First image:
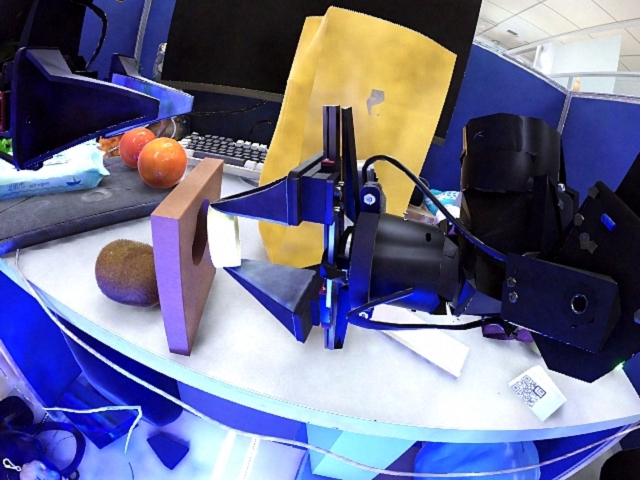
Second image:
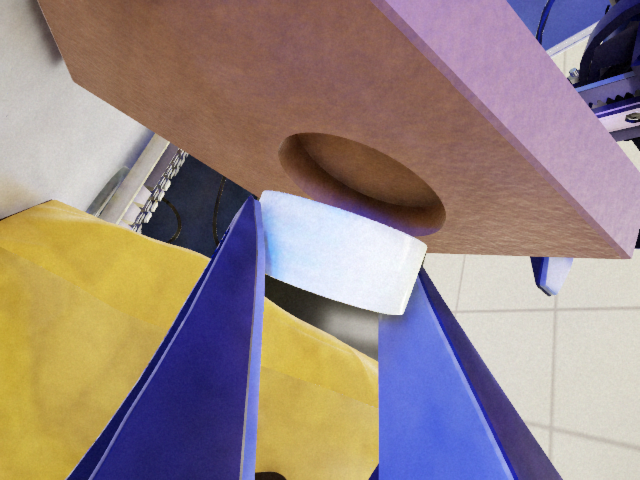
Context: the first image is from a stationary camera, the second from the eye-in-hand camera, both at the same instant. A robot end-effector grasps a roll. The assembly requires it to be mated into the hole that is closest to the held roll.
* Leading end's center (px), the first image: (213,235)
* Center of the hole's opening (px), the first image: (201,232)
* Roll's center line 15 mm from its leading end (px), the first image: (233,233)
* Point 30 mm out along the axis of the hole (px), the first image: (242,239)
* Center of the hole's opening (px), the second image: (357,192)
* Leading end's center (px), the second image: (344,219)
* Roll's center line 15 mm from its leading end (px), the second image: (325,273)
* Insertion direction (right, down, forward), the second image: [0.43, -0.87, 0.22]
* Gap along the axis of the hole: 8.8 mm
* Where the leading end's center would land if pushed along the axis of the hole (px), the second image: (357,191)
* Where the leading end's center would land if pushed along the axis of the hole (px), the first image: (201,233)

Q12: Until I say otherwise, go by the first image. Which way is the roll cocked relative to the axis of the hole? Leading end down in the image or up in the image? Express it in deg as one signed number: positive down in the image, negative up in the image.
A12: 14

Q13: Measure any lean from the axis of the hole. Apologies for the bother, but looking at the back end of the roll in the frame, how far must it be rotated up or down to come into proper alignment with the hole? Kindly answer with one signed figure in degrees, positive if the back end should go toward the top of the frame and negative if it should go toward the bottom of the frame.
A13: -14°

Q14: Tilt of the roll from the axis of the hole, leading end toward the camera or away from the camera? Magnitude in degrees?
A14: Toward, 1°

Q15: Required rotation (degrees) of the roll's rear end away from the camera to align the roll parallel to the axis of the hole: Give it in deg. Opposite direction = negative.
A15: -1

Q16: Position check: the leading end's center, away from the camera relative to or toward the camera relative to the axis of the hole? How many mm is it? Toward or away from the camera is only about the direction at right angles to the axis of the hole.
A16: Toward, 0.3 mm

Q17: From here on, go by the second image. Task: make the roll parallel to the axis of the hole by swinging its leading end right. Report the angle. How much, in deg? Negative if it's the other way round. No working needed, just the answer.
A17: 7
